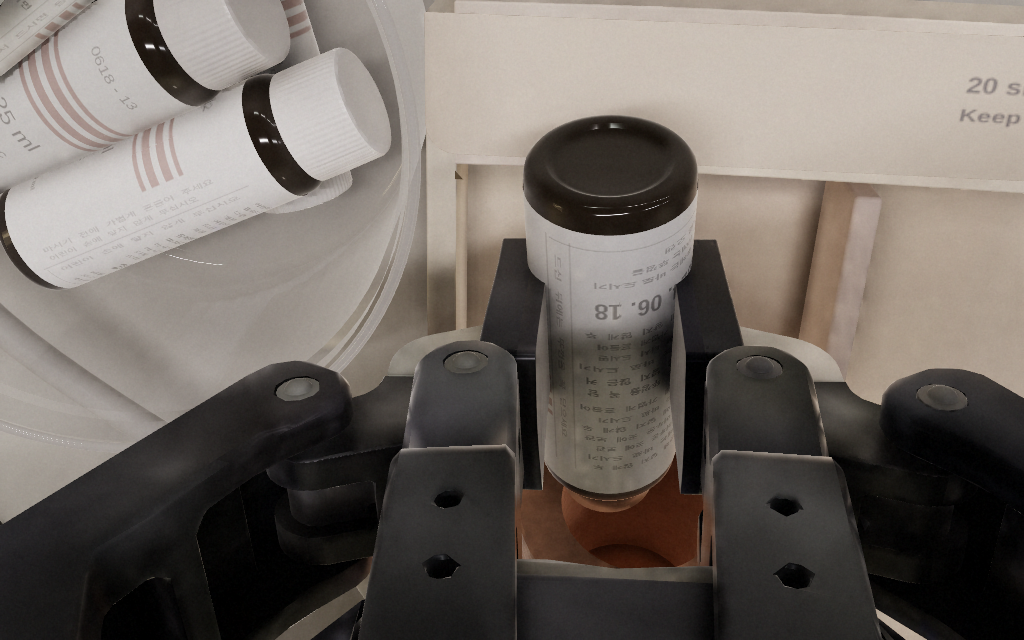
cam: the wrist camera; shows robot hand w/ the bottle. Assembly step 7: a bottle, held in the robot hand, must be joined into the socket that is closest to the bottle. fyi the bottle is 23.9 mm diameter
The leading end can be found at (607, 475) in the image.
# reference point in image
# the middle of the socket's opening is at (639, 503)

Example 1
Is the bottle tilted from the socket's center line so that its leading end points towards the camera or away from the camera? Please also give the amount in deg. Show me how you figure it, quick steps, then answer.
If it were straight, the bottle would be seen about 38° from end-on
It's seen about 37° from end-on
Its tail end leans 38 - 37 = 1° towards the camera, so its leading end points away from the camera
So: Away, 1°

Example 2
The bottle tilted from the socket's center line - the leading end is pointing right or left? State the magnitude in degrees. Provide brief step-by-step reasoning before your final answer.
Leading end at (607, 475)
50 mm back along its center line: (609, 269)
If it were straight, that would be at (629, 268)
The difference has a component of 19.5 px left
At about 6.8 px/mm, that's 19.5 / 6.8 = 2.9 mm
Its tail end leans asin(2.9 / 50) = 3° that way, so its leading end points right
So: Right, 3°

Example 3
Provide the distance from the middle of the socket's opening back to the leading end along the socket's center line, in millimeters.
7.8 mm
